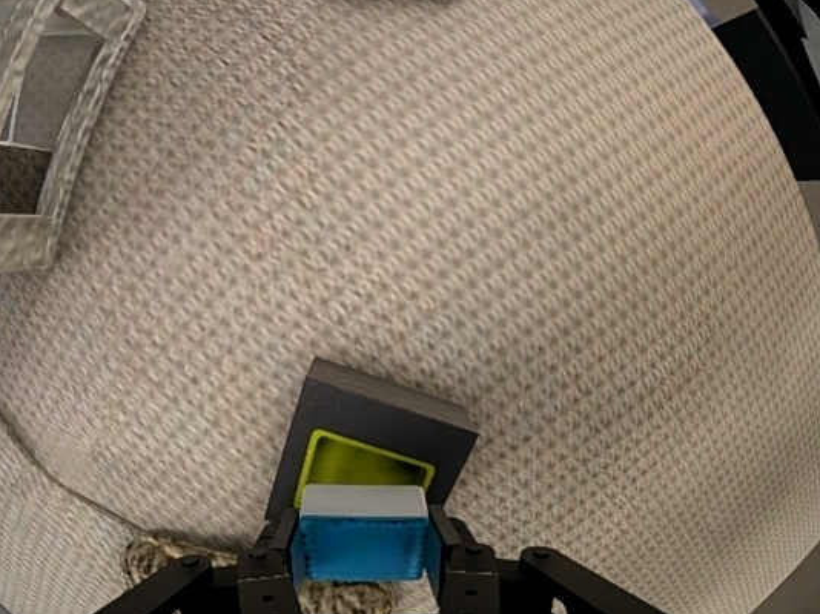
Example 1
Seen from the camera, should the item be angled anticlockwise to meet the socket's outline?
No
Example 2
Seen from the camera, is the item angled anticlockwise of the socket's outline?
Yes
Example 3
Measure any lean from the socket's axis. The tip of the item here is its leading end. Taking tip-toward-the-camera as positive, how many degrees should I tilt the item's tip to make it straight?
-7 degrees
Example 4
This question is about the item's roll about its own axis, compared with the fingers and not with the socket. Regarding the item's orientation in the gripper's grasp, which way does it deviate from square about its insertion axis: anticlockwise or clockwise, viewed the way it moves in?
Clockwise
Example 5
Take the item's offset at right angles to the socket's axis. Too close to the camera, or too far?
Too far.
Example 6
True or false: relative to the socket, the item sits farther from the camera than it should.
True
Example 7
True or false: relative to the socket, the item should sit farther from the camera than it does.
False
